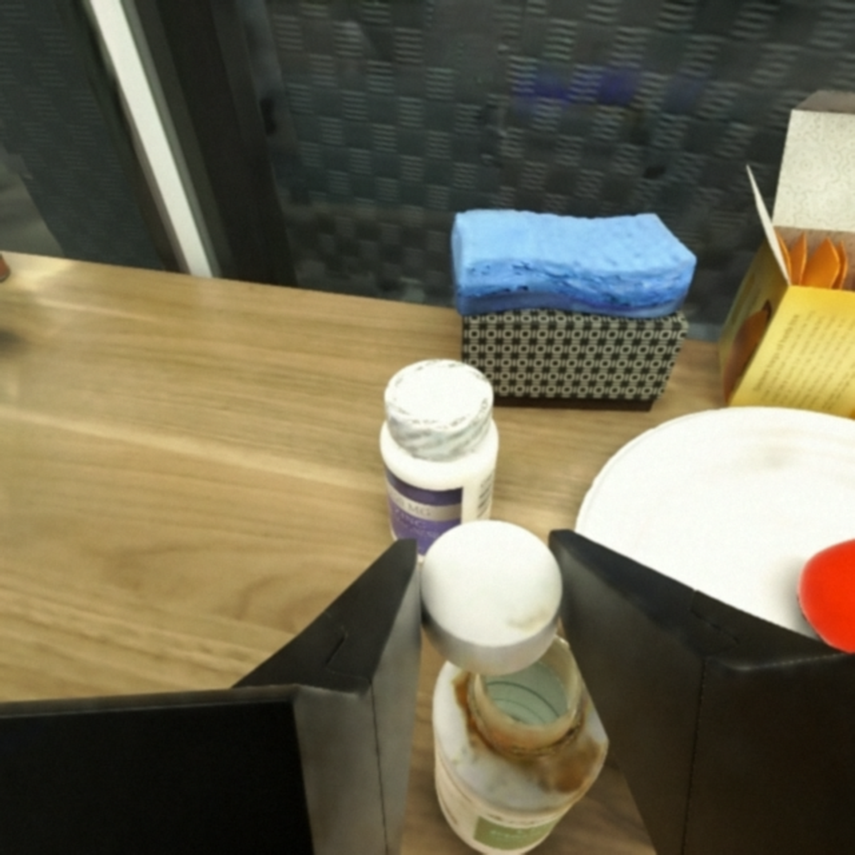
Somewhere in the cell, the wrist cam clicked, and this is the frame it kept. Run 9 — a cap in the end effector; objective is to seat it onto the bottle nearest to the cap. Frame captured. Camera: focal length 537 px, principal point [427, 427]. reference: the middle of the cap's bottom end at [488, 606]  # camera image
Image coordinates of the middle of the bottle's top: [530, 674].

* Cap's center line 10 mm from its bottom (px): [489, 578]
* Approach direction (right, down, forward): [0.02, 0.70, 0.71]
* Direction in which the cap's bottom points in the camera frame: [0.05, 0.75, 0.67]
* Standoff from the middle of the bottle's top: 18.1 mm
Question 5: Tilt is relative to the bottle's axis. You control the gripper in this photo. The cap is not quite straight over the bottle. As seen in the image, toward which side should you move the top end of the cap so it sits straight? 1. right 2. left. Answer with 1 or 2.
1
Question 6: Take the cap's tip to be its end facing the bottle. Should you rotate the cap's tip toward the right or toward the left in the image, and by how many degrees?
Toward the left, 3°
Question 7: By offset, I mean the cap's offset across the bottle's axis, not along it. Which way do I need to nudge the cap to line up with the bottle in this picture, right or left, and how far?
Right, 11.1 mm
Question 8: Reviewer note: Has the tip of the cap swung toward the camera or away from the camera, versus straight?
The tip has swung 3° toward the camera.
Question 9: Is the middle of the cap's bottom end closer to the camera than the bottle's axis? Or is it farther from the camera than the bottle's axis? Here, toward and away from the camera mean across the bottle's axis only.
Farther
